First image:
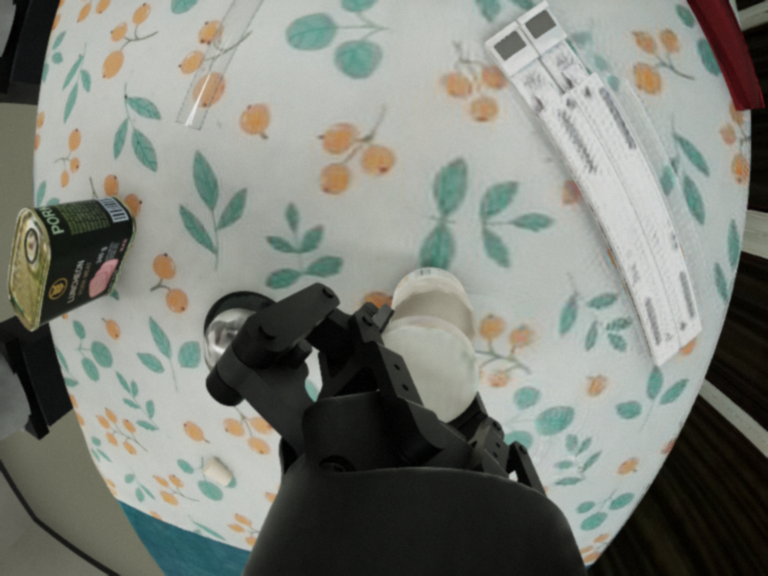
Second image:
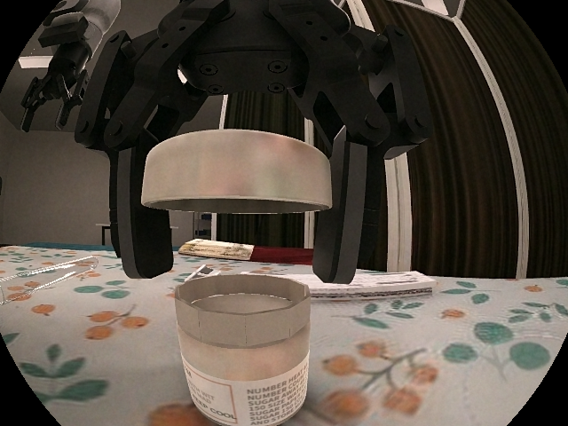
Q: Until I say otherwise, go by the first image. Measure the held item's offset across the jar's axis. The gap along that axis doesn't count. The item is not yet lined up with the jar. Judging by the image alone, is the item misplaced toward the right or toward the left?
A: Toward the left
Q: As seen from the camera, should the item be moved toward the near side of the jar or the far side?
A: near
